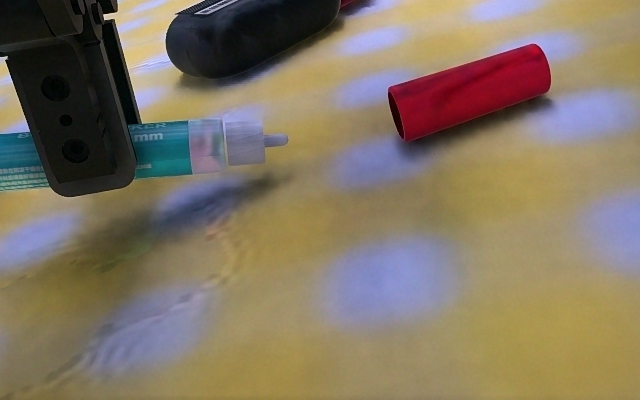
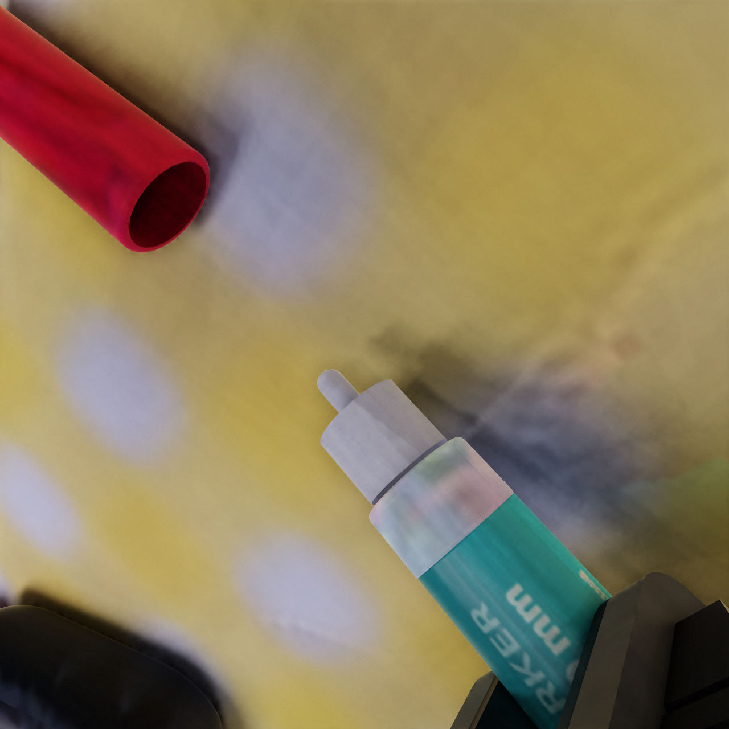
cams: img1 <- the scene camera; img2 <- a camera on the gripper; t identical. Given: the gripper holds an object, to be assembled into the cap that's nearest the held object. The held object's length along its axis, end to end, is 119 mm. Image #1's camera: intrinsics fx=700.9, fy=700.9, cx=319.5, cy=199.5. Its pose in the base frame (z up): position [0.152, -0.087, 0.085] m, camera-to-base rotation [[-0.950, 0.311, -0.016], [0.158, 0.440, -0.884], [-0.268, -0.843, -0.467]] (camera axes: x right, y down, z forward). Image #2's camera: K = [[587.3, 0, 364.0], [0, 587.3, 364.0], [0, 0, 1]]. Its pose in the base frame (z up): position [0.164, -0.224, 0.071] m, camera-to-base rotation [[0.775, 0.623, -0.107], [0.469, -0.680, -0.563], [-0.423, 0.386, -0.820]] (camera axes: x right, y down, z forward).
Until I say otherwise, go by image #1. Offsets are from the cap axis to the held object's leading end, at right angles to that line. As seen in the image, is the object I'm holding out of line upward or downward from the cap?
upward
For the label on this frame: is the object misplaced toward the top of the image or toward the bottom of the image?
Top
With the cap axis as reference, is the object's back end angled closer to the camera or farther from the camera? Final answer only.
closer
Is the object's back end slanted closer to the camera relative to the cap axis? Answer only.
yes
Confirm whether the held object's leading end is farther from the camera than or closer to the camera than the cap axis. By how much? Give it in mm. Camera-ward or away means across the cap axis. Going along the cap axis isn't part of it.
3.8 mm farther
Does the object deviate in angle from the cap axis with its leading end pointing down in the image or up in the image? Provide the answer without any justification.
down
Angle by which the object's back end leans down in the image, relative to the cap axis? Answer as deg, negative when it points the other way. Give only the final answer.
-13
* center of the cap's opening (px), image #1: (396, 115)
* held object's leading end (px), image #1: (288, 139)
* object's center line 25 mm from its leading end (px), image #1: (199, 146)
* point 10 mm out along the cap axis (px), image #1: (362, 126)
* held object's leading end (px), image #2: (322, 373)
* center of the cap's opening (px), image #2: (168, 205)
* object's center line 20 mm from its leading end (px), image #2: (423, 488)
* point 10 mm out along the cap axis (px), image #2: (223, 250)
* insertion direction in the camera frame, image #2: [-0.77, -0.62, 0.11]
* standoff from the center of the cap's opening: 30.6 mm
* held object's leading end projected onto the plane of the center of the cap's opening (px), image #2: (153, 235)
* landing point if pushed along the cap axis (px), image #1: (391, 105)
